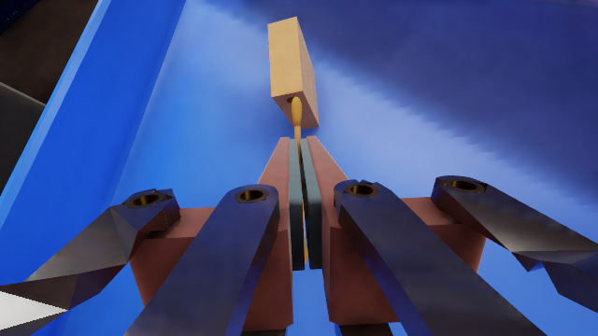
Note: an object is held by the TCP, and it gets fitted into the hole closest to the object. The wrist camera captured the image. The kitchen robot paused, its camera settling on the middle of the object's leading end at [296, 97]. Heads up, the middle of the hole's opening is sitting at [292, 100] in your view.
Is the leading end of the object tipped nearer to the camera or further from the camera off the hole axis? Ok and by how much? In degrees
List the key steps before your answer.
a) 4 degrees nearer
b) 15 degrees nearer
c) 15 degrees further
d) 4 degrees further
If it were straight, the object would be seen about 61° from end-on
It's seen about 76° from end-on
Its rear end leans 76 - 61 = 15° further from the camera, so its leading end points nearer to the camera
So: b
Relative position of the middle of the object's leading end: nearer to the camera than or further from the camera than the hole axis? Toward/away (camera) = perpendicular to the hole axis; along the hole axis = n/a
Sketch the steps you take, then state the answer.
Leading end at [296, 97], hole at [292, 100]
Gap along the axis ≈ 3.2 mm
Pushed straight in, it lands at [295, 90]
Its miss has a component of 9.3 px nearer to the camera
Scale that way ≈ 1.08 px/mm
Offset = 9.3 / 1.08 = 8.6 mm
So: nearer
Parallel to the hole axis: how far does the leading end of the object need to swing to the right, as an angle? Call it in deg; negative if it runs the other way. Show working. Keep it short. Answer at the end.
Leading end at [296, 97]
20 mm back along its center line: [298, 140]
If it were straight, that would be at [299, 138]
The difference has a component of 1.4 px to the left
At about 2.23 px/mm, that's 1.4 / 2.23 = 0.6 mm
Its rear end leans asin(0.6 / 20) = 2° that way, so its leading end points to the right
So: -2
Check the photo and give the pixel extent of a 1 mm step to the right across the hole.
2.0
